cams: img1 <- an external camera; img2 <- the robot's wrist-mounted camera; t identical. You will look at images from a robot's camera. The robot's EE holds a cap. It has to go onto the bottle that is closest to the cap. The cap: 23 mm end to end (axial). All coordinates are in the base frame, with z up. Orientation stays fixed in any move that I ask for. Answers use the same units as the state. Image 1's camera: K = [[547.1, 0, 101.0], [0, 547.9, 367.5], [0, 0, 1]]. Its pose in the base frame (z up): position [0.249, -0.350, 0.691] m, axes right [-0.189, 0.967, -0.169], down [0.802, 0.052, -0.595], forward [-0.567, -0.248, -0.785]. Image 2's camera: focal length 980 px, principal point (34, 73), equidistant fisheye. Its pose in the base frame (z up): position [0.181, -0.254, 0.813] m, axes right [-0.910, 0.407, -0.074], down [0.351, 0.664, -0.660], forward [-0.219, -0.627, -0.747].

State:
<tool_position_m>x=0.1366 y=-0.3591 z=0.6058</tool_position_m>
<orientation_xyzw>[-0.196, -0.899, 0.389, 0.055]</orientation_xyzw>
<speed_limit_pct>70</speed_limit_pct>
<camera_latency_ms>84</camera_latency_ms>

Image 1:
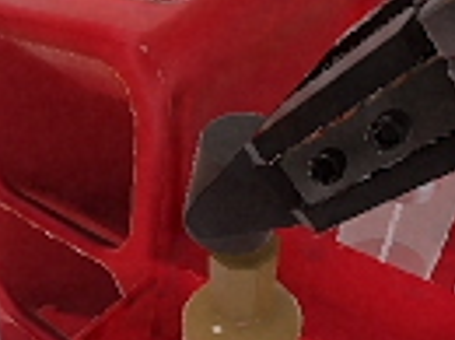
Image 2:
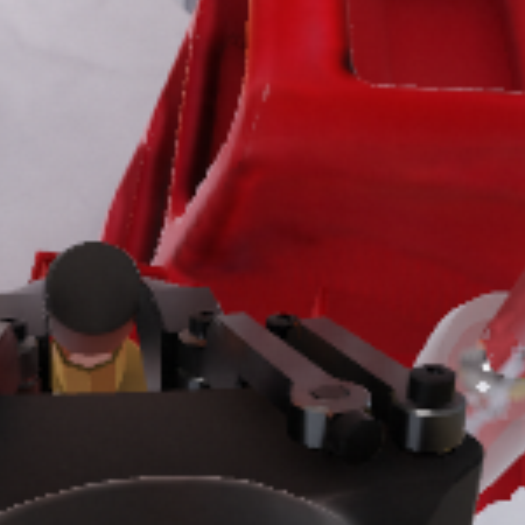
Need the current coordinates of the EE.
x=0.1366 y=-0.3591 z=0.6058
